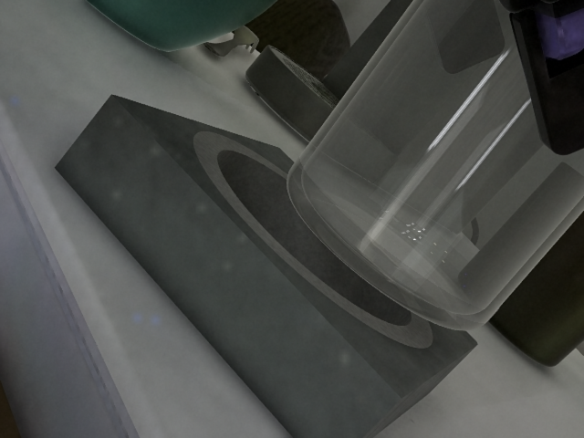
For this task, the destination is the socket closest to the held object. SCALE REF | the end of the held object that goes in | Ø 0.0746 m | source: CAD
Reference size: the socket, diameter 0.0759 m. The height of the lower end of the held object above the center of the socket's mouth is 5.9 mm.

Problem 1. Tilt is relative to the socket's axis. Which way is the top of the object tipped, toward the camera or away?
toward

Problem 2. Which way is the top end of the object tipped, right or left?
It's tipped left.

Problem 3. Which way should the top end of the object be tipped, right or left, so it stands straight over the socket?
It should be tipped right.

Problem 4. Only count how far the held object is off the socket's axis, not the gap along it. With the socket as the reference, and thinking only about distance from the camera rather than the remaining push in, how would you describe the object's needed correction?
Closer to the camera

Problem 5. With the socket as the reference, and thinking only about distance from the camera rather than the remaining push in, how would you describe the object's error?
Further from the camera than the target

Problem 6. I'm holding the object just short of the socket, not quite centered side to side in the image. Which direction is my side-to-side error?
Rightward.

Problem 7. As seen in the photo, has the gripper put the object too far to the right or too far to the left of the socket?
It has put it too far to the right.
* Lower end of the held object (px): [376, 256]
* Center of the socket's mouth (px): [316, 234]
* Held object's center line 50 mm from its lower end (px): [481, 125]
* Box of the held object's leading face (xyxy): [285, 186, 466, 334]
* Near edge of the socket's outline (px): [290, 254]
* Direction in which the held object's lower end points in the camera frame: [-0.58, 0.77, 0.25]
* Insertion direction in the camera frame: [-0.65, 0.73, 0.22]
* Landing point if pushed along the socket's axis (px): [363, 270]
